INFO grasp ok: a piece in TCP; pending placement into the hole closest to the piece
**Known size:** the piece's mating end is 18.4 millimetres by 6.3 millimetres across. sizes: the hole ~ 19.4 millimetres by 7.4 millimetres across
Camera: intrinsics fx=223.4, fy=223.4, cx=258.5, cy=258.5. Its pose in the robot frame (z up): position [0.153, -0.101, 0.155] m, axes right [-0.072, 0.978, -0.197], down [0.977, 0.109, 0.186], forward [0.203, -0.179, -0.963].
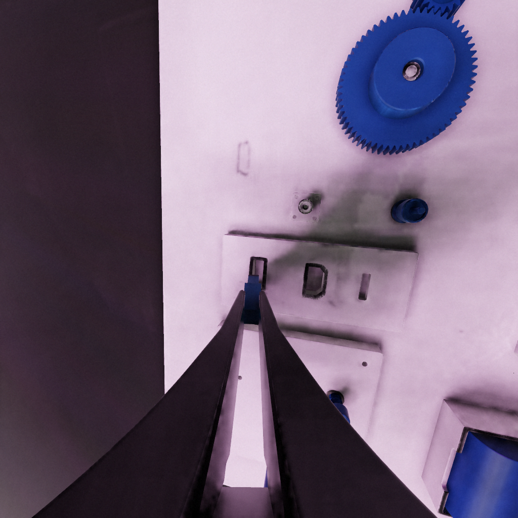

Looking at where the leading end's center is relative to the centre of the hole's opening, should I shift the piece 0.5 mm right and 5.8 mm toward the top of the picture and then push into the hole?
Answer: Not yet. Swing the piece's tail end 10° left and 16° toward the top of the picture, pivoting on its leading end. Then make that move, and push it straight in.

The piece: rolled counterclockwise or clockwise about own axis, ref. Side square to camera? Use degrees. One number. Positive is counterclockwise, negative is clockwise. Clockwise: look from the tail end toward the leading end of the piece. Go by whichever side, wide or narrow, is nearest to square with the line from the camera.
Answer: 2

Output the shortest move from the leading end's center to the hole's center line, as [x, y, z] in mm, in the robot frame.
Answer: [-5.8, 0.1, 0.0]

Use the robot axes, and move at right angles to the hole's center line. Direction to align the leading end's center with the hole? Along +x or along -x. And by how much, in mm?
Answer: -x, 5.8 mm

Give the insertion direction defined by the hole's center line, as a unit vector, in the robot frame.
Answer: [0.00, 0.00, -1.00]
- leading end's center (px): (253, 287)
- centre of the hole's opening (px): (257, 274)
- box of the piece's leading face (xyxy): [248, 274, 258, 299]
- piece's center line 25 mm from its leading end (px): (251, 314)
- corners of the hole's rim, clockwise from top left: (252, 259), (264, 260), (261, 289), (251, 287)
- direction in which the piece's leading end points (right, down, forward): [0.02, -0.46, 0.89]
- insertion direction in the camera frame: [0.20, -0.19, 0.96]
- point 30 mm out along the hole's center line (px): (245, 288)
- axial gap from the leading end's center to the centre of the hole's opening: 9.8 mm
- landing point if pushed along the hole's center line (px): (256, 282)
